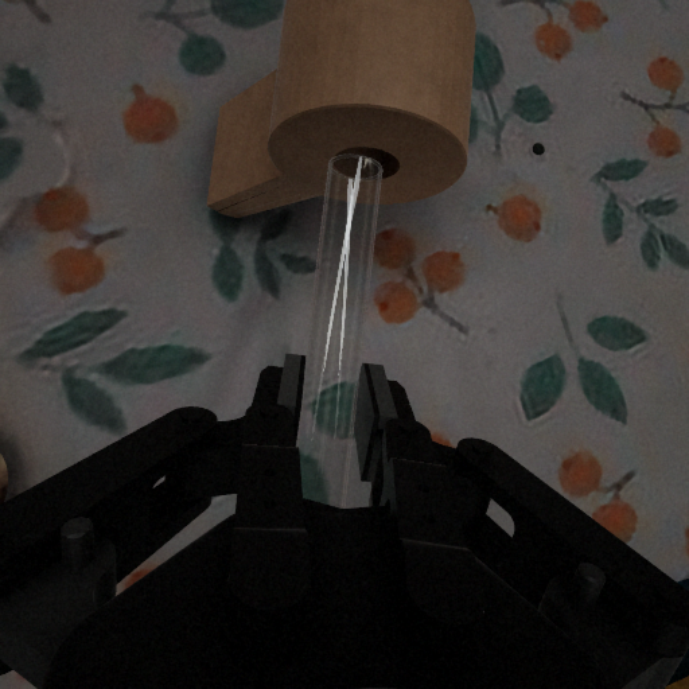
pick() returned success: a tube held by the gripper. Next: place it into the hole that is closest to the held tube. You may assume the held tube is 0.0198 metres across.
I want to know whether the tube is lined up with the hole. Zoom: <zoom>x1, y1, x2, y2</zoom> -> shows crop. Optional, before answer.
<zoom>230, 140, 500, 410</zoom>
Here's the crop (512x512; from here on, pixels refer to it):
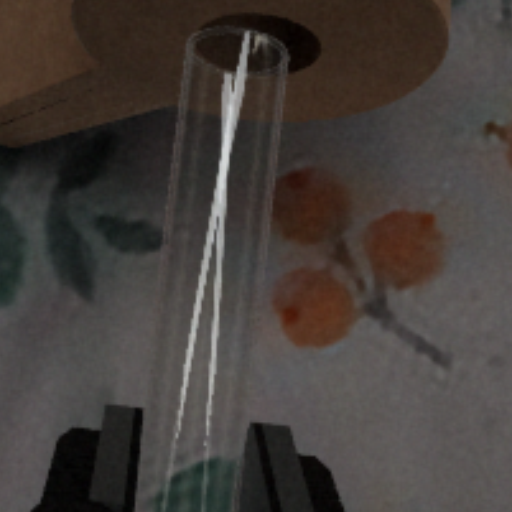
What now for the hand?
Move the tube 3.7 mm to the right. Then slide it straight in.
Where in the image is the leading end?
(237, 50)
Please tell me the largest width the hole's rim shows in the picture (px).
127 px
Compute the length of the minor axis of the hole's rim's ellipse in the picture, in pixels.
61 px
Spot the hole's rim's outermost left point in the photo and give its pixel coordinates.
(194, 40)
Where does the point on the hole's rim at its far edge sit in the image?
(254, 74)
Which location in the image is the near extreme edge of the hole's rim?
(261, 13)
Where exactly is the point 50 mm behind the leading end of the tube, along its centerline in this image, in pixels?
(207, 309)
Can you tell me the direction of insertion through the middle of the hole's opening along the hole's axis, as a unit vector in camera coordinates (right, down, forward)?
[0.09, -0.99, 0.13]
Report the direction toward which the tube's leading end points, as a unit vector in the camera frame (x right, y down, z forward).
[0.11, -0.99, 0.11]
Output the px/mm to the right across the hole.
5.3
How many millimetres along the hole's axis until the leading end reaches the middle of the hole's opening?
1.2 mm
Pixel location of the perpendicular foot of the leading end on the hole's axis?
(257, 52)
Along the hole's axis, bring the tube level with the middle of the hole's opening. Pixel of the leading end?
(238, 44)
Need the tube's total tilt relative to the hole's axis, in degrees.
2 deg
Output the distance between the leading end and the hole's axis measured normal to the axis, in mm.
3.7 mm
